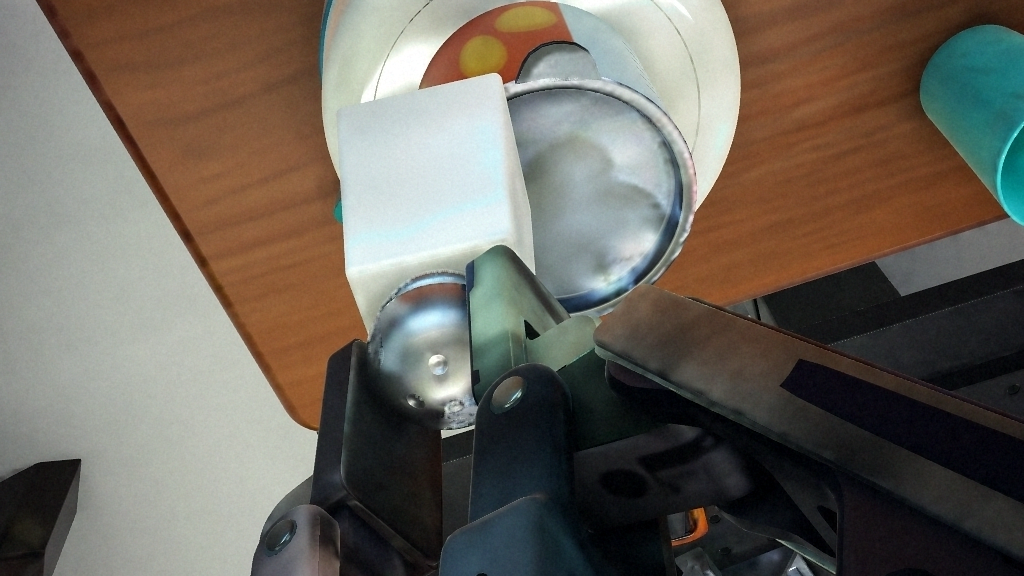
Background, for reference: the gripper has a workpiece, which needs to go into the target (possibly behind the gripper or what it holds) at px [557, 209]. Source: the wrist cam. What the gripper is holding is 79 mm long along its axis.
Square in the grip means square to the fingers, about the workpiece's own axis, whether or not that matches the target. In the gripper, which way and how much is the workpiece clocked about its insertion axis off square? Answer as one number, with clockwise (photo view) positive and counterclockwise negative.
24°
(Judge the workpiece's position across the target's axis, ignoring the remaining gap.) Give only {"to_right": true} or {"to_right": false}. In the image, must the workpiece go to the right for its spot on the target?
{"to_right": true}
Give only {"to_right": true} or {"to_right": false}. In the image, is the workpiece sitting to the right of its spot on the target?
{"to_right": false}
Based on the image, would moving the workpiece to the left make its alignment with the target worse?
Yes
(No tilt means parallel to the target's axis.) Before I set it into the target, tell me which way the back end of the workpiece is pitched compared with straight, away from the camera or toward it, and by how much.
Away from the camera by 2°
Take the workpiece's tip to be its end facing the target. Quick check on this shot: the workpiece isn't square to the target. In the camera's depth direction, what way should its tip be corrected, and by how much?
Away from the camera, 2°
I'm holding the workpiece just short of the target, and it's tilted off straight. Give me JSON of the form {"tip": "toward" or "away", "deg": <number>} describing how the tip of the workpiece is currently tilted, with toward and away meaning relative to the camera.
{"tip": "toward", "deg": 2}
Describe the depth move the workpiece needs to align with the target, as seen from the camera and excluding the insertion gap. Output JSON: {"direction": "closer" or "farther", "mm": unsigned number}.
{"direction": "farther", "mm": 17}
